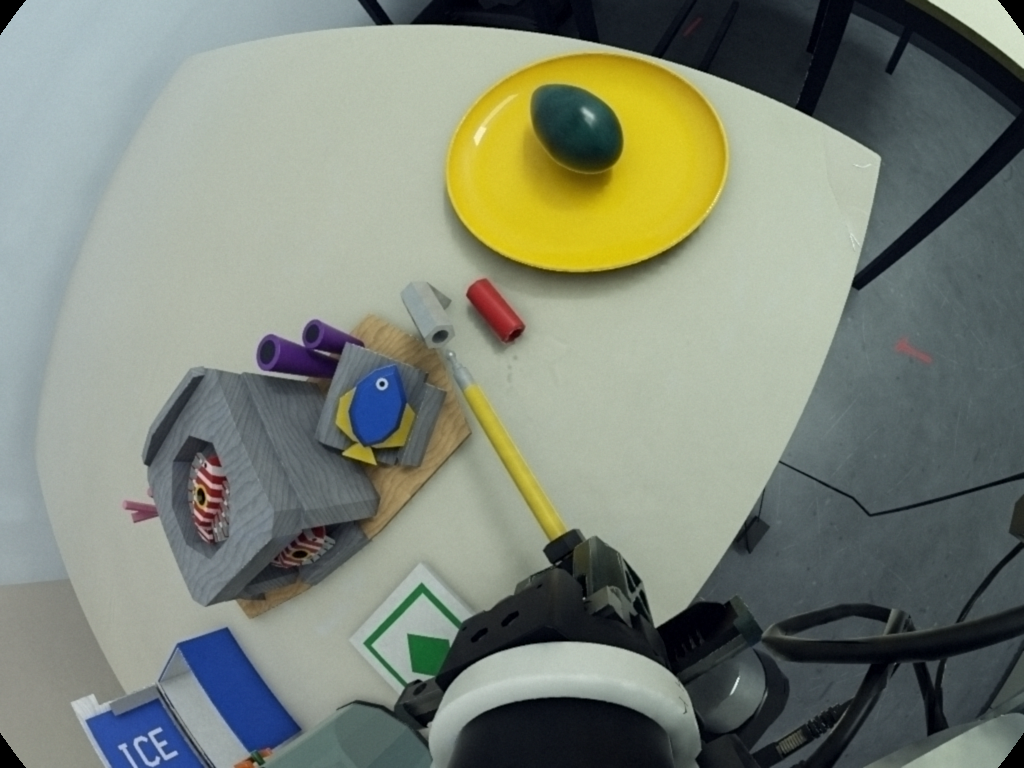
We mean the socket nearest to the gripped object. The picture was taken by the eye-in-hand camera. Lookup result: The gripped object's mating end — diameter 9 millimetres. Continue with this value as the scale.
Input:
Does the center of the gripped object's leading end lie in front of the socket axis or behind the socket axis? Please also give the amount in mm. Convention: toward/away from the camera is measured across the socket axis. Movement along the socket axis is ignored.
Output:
Behind, 2 mm
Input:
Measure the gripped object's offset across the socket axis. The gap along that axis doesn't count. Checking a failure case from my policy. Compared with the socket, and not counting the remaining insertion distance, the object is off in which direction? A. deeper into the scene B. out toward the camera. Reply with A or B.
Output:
A
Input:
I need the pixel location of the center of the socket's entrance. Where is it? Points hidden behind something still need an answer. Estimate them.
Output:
(440, 336)
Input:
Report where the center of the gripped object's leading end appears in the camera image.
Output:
(447, 350)
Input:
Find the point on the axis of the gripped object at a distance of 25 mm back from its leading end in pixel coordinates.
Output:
(466, 383)
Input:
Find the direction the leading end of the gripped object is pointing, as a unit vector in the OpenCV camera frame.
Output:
[-0.49, -0.74, 0.46]
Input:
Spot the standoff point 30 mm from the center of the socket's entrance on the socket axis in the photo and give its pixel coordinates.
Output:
(462, 374)
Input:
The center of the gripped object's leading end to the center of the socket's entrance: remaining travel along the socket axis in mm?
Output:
9 mm
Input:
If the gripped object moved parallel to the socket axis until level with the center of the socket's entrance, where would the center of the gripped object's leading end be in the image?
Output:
(440, 338)
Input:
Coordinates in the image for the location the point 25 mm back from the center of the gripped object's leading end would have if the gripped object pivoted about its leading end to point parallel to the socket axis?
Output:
(466, 382)
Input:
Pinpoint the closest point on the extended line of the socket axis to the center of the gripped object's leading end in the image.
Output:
(446, 347)
